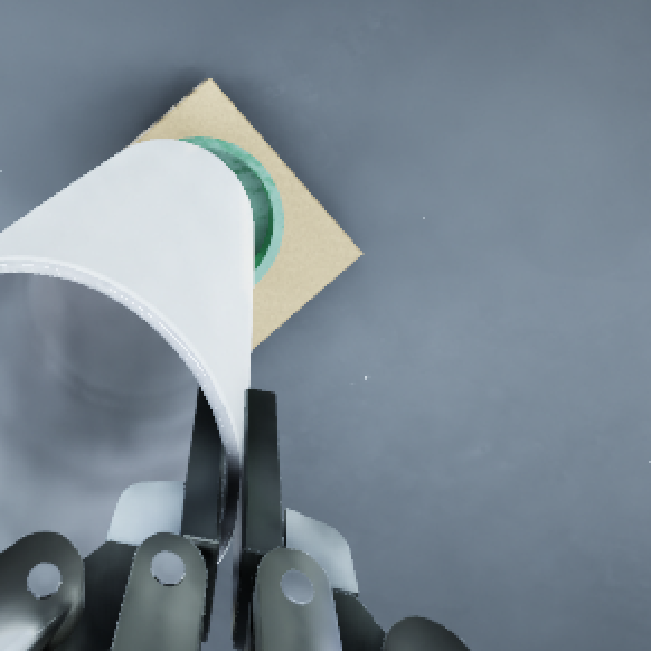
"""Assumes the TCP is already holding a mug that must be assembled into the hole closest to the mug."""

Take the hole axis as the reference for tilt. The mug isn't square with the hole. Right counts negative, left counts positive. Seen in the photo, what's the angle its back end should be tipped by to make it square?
-13°
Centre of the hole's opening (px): (199, 220)
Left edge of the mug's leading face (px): (90, 211)
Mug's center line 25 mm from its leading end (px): (155, 244)
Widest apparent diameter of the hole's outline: 148 px
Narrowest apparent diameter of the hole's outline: 146 px
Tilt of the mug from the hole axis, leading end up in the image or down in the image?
Up
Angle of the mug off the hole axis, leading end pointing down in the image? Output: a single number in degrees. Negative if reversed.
-10
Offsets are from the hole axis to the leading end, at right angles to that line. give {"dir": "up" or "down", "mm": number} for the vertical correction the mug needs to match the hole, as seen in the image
{"dir": "down", "mm": 9.9}
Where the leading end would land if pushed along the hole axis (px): (167, 199)
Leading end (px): (169, 219)
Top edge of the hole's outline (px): (199, 146)
